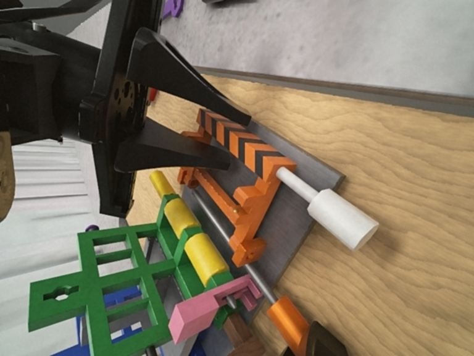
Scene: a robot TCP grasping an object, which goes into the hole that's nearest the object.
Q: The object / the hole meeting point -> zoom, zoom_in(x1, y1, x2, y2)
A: zoom_in(150, 140, 250, 240)
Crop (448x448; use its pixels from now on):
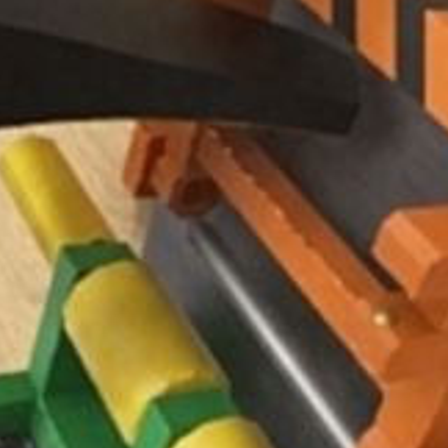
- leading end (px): (190,219)
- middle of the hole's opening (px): (198,194)
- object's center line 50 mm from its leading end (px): (319,397)
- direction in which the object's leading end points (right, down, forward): [-0.57, -0.61, 0.55]
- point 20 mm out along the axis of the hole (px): (241,250)
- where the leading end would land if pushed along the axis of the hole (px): (180,205)
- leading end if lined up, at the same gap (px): (208,207)

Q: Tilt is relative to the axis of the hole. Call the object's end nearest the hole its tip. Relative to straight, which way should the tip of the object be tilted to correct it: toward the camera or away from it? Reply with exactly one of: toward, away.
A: away

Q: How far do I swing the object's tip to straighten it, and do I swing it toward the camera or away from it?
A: 6°, away from the camera
